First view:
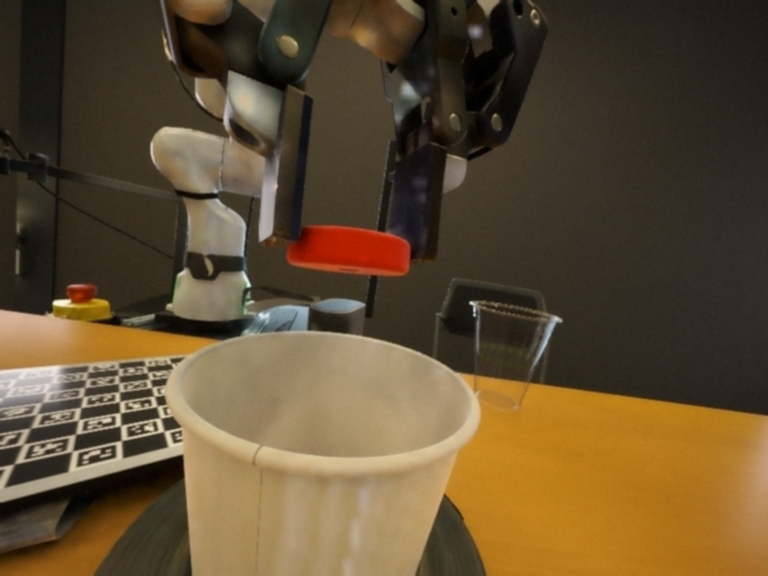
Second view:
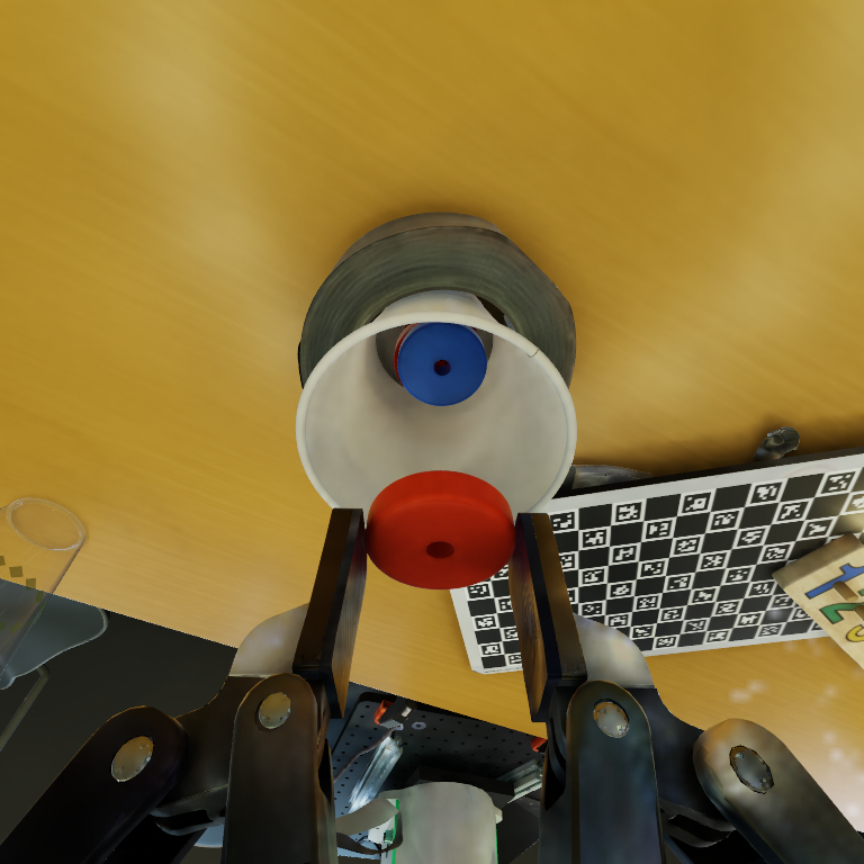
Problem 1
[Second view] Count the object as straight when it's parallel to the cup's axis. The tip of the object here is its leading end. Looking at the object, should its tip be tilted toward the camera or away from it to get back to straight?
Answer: away
